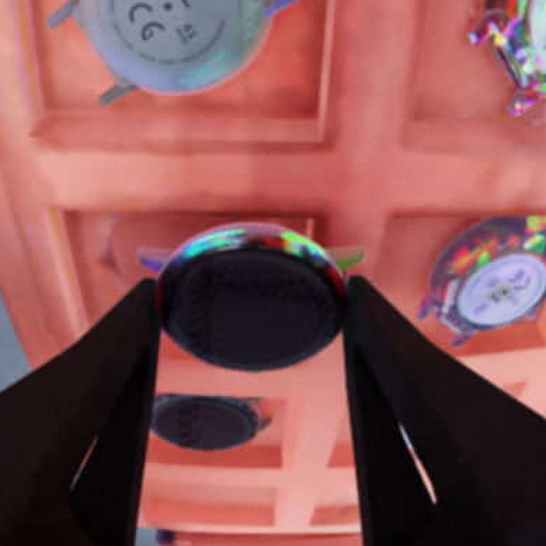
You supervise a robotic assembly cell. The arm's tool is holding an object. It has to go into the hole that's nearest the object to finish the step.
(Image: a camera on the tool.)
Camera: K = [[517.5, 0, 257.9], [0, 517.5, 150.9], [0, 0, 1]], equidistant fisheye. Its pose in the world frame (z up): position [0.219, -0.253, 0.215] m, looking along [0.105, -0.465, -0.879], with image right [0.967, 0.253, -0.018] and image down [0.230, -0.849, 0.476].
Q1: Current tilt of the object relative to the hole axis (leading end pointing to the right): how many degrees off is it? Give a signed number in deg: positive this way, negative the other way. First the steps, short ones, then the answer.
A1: Leading end at (252, 283)
10 mm back along its center line: (250, 314)
If it were straight, that would be at (250, 314)
The difference has a component of 0.2 px to the left
At about 4.6 px/mm, that's 0.2 / 4.6 = 0.0 mm
Its rear end leans asin(0.0 / 10) = 0° that way
Answer: 0
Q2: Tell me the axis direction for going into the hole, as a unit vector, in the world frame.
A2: [0.00, 0.00, -1.00]
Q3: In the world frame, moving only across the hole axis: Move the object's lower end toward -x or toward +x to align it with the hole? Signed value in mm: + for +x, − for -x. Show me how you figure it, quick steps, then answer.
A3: Move to the right ≈ -17.7 mm, along [0.99, 0.11, 0.00]
Move further from the camera ≈ 18.7 mm, along [0.11, -0.99, 0.00]
x: -17.7 × 0.99 + 18.7 × 0.11 = -15.5 mm
Answer: -15.5
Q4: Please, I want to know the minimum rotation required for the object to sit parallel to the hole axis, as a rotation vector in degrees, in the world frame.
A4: [1, 0, 0]
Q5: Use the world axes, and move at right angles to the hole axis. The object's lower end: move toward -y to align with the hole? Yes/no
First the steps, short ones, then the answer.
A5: Move to the right ≈ -17.7 mm, along [0.99, 0.11, 0.00]
Move further from the camera ≈ 18.7 mm, along [0.11, -0.99, 0.00]
y: -17.7 × 0.11 + 18.7 × -0.99 = -20.5 mm
Answer: yes
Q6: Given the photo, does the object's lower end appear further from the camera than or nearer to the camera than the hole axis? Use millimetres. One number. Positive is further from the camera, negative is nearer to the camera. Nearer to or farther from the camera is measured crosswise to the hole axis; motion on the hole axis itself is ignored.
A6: -18.7
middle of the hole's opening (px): (178, 297)
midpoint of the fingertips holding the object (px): (250, 299)
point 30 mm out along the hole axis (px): (162, 386)
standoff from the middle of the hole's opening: 10.9 mm
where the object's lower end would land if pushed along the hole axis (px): (253, 253)
